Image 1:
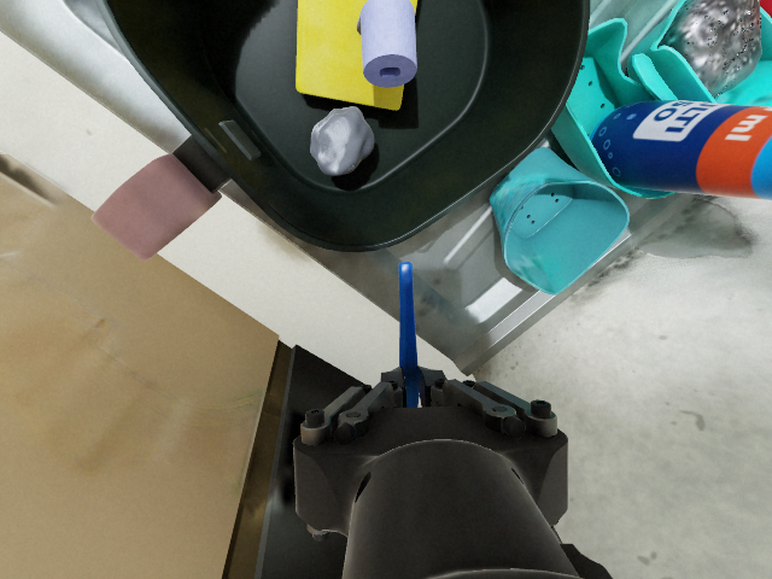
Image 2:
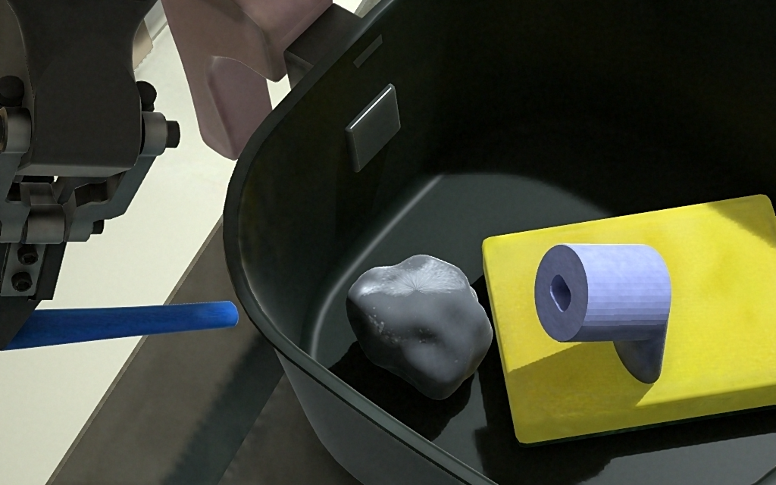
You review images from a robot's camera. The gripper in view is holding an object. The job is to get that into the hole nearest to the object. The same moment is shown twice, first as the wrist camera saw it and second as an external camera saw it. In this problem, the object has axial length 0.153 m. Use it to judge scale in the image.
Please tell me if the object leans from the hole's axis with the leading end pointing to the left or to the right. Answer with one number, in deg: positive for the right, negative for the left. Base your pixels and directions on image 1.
0
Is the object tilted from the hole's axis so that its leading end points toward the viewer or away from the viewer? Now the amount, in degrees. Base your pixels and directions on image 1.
toward, 5°
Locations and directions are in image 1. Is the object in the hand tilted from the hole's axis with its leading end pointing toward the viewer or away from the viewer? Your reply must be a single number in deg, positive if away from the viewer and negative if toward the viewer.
-5
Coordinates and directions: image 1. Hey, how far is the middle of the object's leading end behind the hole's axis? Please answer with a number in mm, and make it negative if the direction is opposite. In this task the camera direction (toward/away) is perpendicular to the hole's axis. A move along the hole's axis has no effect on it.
4
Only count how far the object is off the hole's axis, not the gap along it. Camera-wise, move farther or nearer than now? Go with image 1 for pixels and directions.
Nearer
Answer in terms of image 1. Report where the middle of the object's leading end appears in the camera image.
(405, 261)
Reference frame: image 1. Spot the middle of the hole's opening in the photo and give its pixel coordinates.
(390, 72)
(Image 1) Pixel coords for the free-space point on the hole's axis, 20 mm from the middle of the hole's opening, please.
(391, 104)
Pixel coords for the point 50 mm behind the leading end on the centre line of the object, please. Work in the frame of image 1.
(408, 336)
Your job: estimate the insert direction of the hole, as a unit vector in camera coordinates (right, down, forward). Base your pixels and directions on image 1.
[-0.05, -1.00, -0.03]
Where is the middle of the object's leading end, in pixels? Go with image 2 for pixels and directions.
(236, 313)
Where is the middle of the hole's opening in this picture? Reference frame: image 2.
(560, 293)
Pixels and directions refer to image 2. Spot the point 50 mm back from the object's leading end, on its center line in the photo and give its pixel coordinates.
(74, 325)
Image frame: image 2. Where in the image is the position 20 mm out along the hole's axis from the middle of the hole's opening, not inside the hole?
(511, 293)
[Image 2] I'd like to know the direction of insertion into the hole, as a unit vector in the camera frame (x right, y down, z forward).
[0.89, 0.01, 0.46]
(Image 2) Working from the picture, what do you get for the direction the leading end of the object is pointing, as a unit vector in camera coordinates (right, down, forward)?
[0.92, -0.05, 0.40]
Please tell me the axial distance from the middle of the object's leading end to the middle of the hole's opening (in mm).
120 mm
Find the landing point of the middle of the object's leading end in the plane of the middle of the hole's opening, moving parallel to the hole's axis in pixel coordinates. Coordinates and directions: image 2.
(561, 309)
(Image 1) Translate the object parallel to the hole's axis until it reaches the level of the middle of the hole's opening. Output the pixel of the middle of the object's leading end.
(396, 75)
